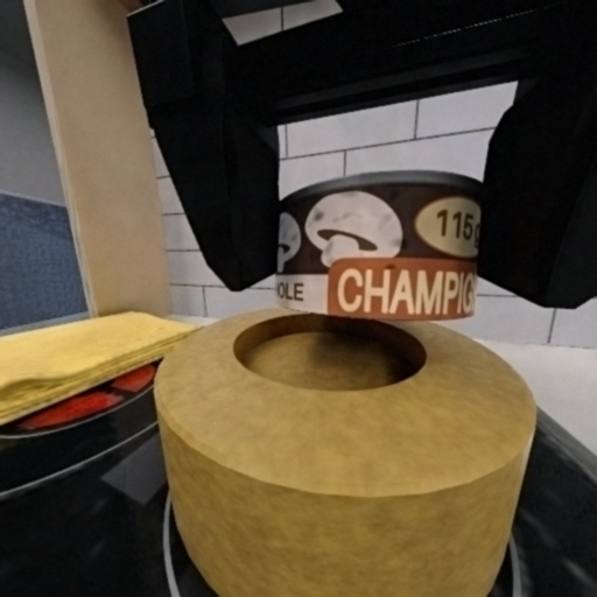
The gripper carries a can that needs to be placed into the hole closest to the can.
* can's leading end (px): (361, 304)
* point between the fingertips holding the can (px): (363, 285)
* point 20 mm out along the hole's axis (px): (325, 282)
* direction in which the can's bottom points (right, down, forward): [-0.02, 1.00, 0.08]
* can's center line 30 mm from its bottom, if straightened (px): (365, 218)
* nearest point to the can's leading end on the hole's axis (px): (324, 306)
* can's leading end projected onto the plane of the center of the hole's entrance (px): (360, 334)
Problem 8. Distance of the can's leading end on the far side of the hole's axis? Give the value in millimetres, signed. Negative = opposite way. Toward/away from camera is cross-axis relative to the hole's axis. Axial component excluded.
4.2
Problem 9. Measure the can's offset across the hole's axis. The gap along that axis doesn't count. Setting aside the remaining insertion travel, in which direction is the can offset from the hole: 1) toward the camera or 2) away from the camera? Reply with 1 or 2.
2
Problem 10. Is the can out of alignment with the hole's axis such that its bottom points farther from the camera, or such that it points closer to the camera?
closer
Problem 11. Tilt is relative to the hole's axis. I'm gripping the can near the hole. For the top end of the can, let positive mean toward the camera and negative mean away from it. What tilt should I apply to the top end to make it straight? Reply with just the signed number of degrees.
6.8
